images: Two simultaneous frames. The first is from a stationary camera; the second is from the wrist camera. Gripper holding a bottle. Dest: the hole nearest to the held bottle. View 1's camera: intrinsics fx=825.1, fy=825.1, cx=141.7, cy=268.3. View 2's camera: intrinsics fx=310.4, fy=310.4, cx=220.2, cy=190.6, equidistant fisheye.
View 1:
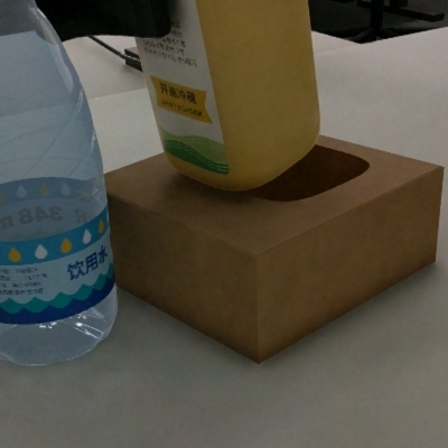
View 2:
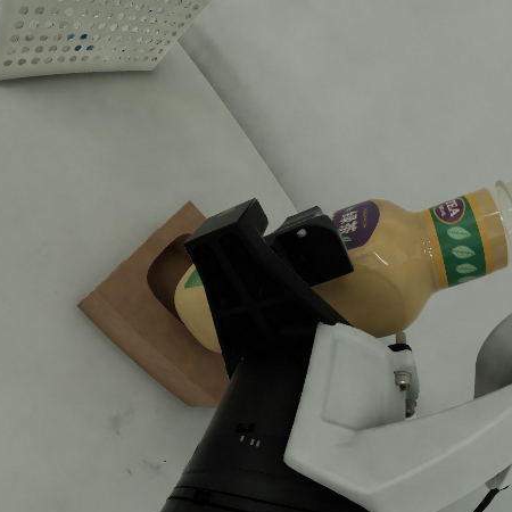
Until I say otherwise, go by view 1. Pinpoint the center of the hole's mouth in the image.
(282, 167)
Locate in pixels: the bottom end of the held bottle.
(243, 151)
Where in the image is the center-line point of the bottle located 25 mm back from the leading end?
(234, 104)
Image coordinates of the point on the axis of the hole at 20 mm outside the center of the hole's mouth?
(282, 126)
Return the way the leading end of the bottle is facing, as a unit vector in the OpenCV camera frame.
[0.23, 0.76, 0.61]
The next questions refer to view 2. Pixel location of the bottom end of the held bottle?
(209, 302)
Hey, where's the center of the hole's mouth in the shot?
(195, 282)
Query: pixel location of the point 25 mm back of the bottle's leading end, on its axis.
(237, 297)
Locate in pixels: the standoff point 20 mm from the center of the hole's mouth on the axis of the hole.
(211, 273)
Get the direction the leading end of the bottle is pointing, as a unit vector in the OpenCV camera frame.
[-0.76, 0.33, 0.56]
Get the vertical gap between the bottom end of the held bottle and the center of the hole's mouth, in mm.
9.4
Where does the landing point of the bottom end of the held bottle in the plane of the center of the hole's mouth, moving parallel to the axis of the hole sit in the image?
(201, 305)
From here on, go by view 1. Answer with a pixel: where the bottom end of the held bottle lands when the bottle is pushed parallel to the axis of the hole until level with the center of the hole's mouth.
(244, 170)
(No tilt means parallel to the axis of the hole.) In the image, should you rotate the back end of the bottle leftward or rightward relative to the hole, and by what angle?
Rightward, 7.2°
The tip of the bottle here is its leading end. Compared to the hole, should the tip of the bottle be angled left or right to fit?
Left.
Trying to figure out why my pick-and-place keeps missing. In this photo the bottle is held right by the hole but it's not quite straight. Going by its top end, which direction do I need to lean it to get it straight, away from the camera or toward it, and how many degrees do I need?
Away from the camera, 11.8°
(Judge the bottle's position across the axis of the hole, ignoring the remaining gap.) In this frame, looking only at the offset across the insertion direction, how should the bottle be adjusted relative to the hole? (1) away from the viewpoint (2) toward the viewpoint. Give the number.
1
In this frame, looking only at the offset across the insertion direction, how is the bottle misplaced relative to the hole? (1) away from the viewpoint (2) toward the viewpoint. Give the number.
2
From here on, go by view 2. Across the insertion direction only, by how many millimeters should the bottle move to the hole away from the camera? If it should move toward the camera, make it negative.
+4.6 mm
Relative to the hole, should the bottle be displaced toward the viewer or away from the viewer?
Away from the viewer
